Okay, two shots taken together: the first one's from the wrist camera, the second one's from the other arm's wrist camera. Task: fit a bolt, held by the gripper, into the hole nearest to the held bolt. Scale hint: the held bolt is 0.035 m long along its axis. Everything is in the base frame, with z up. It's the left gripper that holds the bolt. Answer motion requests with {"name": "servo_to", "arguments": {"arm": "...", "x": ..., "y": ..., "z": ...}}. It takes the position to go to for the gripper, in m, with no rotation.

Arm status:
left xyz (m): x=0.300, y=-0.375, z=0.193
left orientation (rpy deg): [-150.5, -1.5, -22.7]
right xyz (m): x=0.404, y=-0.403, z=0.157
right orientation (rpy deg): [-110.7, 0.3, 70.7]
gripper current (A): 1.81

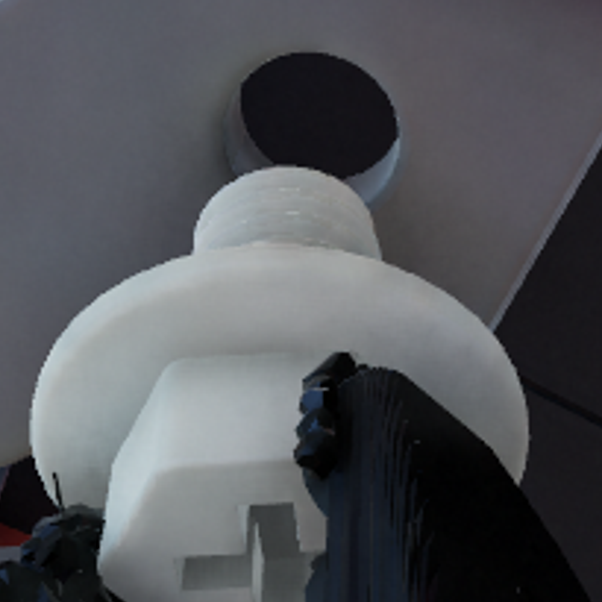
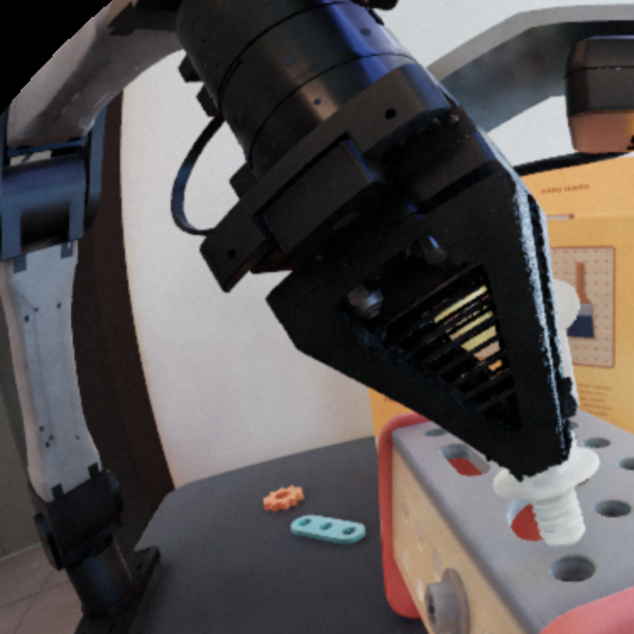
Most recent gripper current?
1.81 A

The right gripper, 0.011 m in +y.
{"name": "servo_to", "arguments": {"arm": "right", "x": 0.404, "y": -0.392, "z": 0.157}}

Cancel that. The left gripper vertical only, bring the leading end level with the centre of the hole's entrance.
{"name": "servo_to", "arguments": {"arm": "left", "x": 0.300, "y": -0.375, "z": 0.183}}
